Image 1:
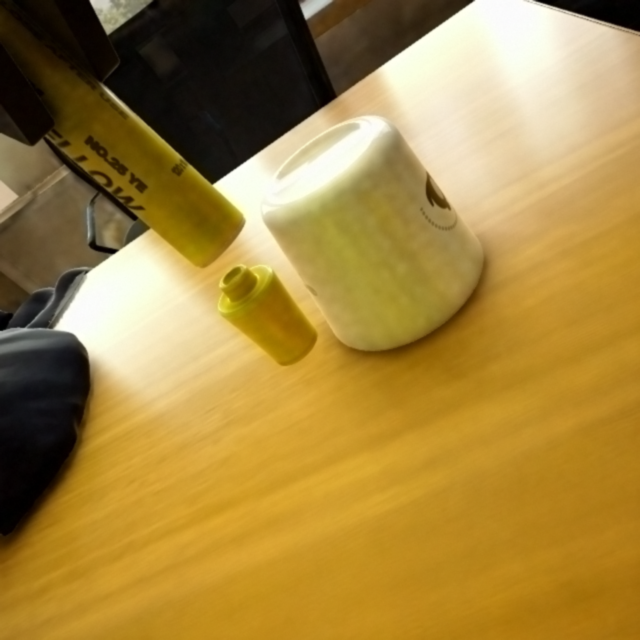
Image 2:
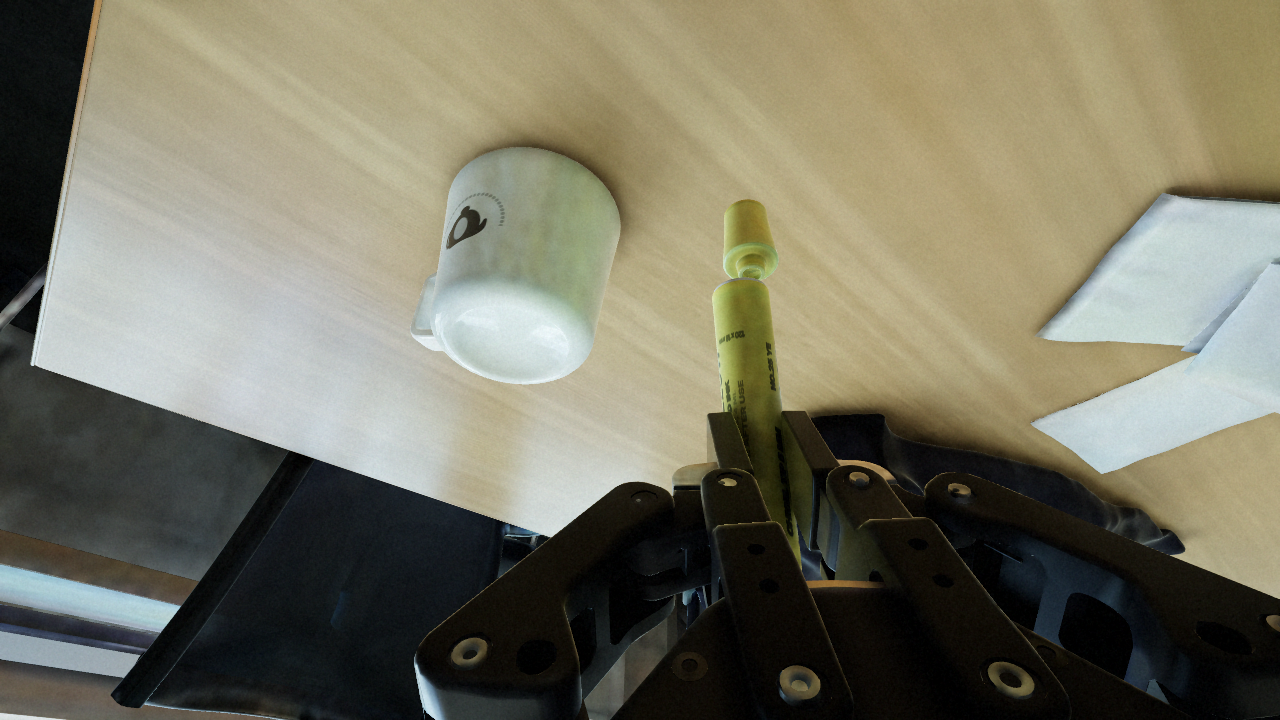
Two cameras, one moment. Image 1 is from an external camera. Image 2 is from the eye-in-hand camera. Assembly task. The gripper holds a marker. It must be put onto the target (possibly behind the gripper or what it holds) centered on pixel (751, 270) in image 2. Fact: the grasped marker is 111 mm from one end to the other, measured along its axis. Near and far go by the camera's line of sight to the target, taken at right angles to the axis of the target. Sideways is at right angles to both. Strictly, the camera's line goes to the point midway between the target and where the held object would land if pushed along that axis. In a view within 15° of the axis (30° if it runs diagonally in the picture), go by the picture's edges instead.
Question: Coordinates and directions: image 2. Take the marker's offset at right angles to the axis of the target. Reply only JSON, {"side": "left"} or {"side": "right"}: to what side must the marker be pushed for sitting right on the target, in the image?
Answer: {"side": "right"}

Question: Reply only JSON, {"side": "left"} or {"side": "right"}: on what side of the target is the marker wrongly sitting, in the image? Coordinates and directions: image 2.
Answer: {"side": "left"}

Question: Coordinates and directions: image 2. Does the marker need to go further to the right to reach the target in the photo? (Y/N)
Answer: Y

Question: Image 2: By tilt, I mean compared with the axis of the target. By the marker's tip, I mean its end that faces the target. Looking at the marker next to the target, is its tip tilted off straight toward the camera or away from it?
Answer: Its tip is tilted off toward the camera.

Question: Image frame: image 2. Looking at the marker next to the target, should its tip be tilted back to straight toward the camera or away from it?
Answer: Its tip should be tilted back away from the camera.
